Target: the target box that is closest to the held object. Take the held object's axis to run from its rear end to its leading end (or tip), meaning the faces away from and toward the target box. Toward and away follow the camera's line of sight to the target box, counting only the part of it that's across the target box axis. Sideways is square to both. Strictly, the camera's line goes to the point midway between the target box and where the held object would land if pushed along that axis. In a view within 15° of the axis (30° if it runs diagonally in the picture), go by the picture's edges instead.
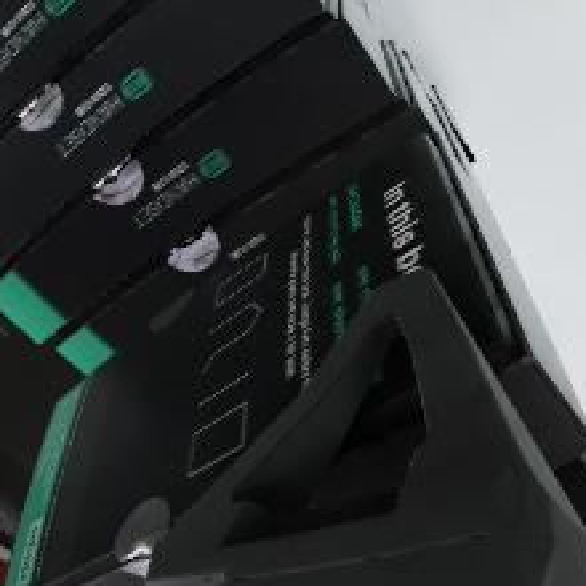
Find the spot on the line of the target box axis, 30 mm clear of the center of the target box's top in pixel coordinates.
[217, 314]
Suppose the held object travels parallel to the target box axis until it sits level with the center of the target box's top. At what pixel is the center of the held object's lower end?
[243, 275]
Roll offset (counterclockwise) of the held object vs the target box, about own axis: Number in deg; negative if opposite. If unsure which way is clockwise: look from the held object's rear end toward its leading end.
3
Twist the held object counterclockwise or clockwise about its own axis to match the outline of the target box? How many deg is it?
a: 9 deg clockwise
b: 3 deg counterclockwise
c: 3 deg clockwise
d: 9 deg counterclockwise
c
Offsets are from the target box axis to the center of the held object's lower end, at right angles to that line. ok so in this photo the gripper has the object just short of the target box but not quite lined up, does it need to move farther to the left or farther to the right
farther to the left
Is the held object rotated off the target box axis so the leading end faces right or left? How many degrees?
1 deg left
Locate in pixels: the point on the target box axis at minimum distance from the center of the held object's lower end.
[218, 307]
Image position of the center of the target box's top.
[226, 268]
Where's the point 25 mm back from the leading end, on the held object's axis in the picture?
[230, 359]
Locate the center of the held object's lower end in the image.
[236, 314]
